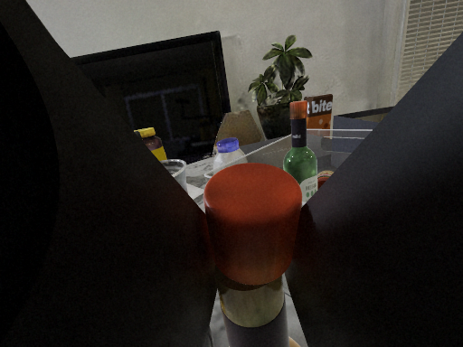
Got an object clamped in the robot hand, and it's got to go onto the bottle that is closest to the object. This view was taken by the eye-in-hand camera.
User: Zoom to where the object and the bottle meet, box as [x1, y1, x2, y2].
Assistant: [140, 147, 340, 347]
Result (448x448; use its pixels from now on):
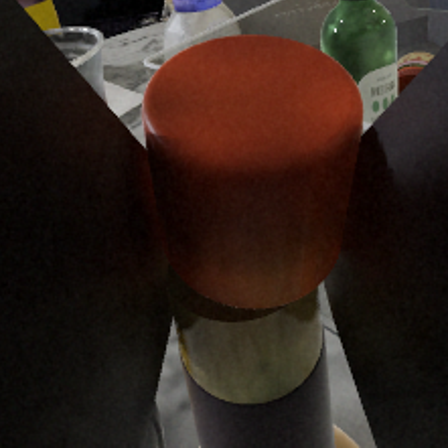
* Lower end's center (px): (249, 219)
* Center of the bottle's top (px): (237, 253)
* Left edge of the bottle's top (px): (162, 264)
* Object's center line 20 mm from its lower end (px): (250, 101)
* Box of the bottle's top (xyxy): [163, 203, 315, 322]
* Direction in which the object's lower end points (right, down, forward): [0.05, 0.83, 0.56]
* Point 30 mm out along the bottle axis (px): (203, 46)
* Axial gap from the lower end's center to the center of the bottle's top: 5.0 mm
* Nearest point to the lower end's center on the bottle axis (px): (232, 223)
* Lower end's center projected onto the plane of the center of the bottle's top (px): (254, 248)
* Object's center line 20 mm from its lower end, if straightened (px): (229, 82)
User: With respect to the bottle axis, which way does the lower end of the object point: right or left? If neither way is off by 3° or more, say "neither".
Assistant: Left
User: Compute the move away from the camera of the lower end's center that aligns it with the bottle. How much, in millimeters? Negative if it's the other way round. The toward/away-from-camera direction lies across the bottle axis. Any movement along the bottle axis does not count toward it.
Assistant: -0.4
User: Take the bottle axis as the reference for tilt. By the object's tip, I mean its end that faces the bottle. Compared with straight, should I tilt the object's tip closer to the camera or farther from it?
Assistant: Closer to the camera.
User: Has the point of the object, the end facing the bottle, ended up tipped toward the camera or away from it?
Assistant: Away from it
